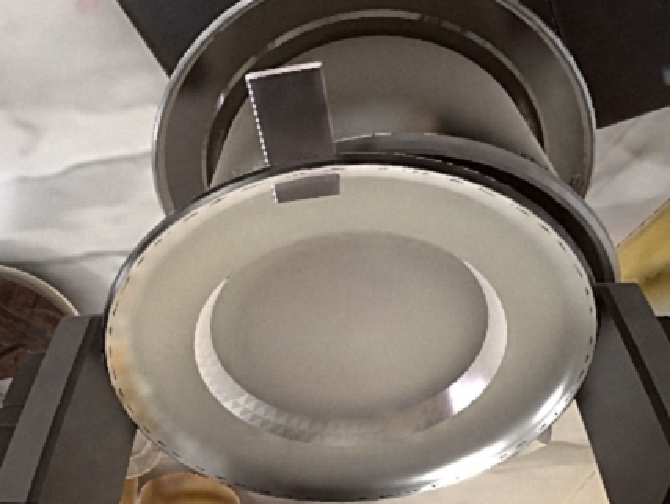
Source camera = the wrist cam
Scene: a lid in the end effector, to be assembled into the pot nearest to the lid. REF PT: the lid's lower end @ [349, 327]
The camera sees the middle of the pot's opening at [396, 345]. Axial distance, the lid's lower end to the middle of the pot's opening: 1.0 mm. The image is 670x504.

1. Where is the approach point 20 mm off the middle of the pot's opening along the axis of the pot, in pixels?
[406, 448]
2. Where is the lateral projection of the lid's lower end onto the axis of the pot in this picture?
[396, 350]
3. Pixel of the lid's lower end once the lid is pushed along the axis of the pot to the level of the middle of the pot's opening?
[349, 322]
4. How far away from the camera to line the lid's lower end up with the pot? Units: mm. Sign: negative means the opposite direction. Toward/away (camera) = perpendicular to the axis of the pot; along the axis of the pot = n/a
5.9
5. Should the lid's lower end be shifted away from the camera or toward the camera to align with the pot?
away
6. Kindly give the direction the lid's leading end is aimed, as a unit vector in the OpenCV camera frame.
[-0.04, -0.76, 0.65]
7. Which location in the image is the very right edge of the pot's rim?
[607, 330]
